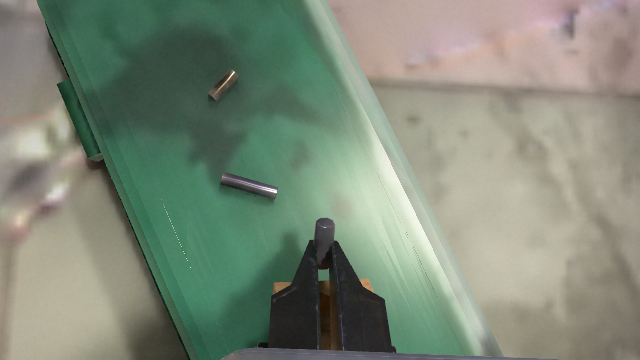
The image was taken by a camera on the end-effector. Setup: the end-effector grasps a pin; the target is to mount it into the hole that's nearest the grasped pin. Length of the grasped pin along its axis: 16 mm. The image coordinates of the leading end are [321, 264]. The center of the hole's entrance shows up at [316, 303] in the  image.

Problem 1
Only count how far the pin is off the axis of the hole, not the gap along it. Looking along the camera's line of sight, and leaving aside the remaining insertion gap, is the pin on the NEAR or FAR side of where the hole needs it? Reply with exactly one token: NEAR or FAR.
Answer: FAR
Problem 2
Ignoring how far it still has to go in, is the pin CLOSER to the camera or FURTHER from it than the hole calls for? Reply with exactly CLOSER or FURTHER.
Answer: FURTHER
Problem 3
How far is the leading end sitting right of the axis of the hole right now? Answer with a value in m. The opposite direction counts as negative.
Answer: 0.0002
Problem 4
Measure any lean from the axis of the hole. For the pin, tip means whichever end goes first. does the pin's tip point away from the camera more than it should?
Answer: yes
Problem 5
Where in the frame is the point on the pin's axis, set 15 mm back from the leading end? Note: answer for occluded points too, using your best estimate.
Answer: [325, 223]
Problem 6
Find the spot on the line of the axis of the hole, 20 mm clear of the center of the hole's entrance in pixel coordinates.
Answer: [322, 245]
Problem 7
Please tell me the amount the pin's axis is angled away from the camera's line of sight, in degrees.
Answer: 51°
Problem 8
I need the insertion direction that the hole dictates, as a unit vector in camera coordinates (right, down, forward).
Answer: [-0.08, 0.89, 0.45]
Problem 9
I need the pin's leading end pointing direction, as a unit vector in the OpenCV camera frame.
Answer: [-0.08, 0.84, 0.53]
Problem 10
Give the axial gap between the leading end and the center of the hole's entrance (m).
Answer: 0.0083 m
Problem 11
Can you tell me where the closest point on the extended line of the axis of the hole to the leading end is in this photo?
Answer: [319, 280]
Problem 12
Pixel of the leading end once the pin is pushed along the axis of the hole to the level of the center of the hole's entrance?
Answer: [319, 286]
